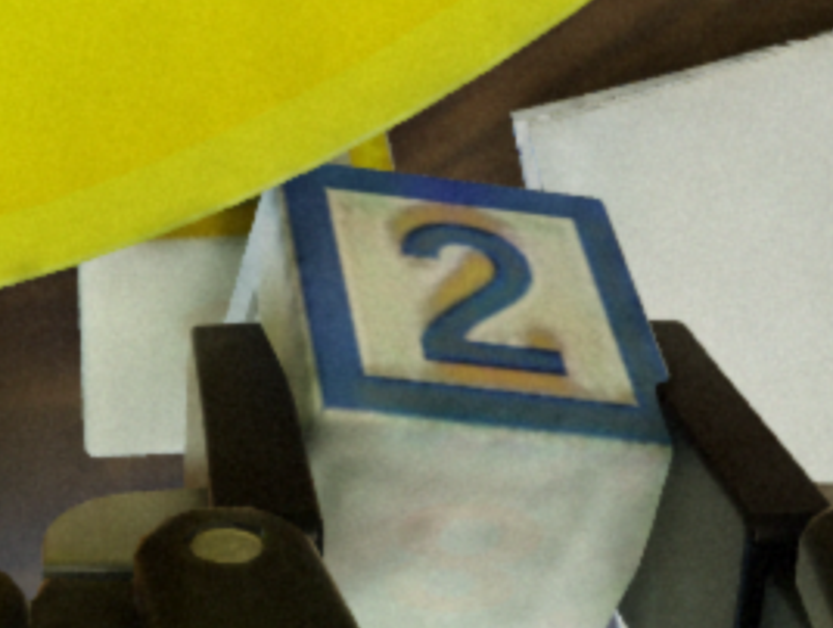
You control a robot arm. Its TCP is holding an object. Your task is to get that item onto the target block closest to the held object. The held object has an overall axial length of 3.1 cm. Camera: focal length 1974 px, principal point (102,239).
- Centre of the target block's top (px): (239,351)
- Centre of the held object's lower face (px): (394,301)
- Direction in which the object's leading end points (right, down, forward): [-0.03, -0.65, 0.76]
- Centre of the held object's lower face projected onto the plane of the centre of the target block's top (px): (390,282)
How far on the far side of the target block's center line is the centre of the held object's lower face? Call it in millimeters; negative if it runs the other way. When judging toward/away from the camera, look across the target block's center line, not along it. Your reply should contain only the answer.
-5.7
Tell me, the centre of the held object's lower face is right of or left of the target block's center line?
Right
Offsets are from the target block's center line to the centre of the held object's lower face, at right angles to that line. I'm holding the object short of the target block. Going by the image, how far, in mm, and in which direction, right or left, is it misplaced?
14.7 mm, right
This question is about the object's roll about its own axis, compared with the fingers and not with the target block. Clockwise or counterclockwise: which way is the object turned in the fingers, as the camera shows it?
clockwise
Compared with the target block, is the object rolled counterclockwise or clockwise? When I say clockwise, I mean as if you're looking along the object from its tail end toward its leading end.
Clockwise
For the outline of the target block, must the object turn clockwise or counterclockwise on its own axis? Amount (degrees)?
Counterclockwise, 11 deg
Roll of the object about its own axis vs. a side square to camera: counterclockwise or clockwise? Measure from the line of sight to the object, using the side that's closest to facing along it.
Clockwise
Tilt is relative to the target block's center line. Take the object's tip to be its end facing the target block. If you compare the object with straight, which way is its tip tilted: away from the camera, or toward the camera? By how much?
Away from the camera, 3 degrees
